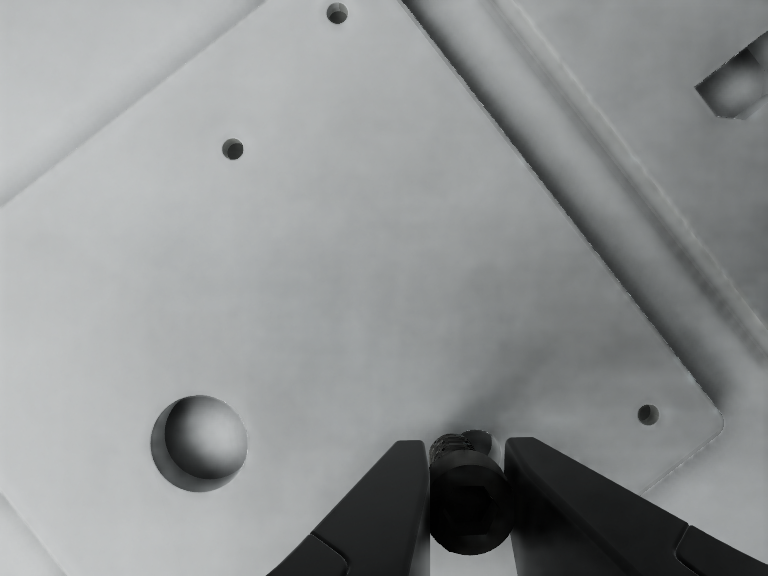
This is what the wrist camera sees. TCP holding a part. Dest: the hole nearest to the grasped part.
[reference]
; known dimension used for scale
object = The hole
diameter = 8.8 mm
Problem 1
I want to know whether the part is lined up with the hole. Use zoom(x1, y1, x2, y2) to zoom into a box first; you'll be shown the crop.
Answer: zoom(390, 360, 560, 530)
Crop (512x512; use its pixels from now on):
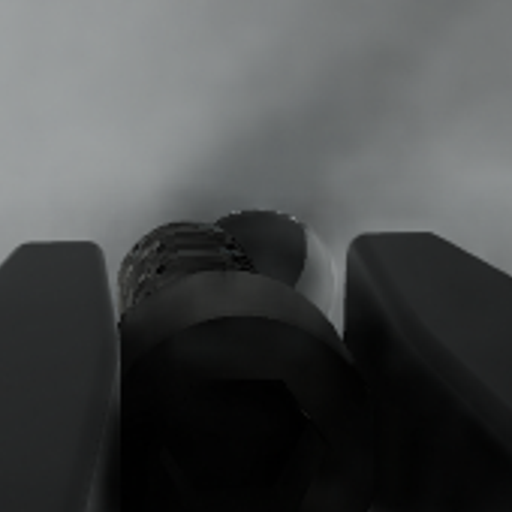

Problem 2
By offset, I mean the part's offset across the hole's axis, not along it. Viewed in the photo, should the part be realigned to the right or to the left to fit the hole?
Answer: Right

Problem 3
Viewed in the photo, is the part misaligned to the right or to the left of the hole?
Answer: Left

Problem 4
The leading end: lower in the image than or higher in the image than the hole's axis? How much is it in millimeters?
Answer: higher, 0.5 mm

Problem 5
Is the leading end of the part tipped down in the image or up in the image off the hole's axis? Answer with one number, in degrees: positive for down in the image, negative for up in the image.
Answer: -1.2
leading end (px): (185, 288)
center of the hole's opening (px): (257, 285)
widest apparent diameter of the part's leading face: 142 px
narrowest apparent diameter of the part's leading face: 139 px
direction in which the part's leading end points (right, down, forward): [0.00, -0.03, 1.00]
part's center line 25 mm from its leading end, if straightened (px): (238, 418)
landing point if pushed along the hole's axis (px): (181, 277)
